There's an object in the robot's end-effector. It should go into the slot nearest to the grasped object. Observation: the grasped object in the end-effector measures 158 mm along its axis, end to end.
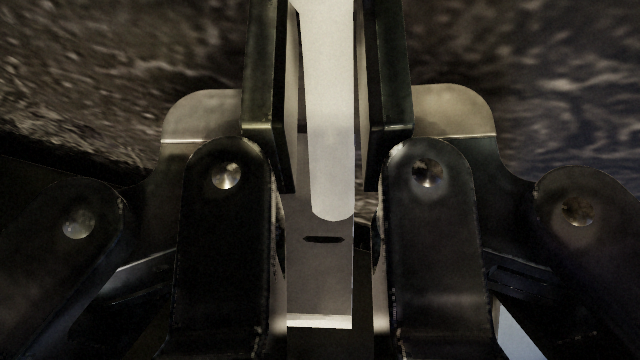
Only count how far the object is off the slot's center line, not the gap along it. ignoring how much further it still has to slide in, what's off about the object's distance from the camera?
it's too close

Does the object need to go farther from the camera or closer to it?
Farther from the camera, by 3 mm.

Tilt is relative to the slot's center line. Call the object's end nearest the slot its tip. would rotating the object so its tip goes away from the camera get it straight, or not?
yes
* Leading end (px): (333,219)
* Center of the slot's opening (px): (323,239)
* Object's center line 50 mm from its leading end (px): (325,118)
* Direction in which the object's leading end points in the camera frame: [0.06, 0.52, 0.85]
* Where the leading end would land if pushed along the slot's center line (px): (336,246)
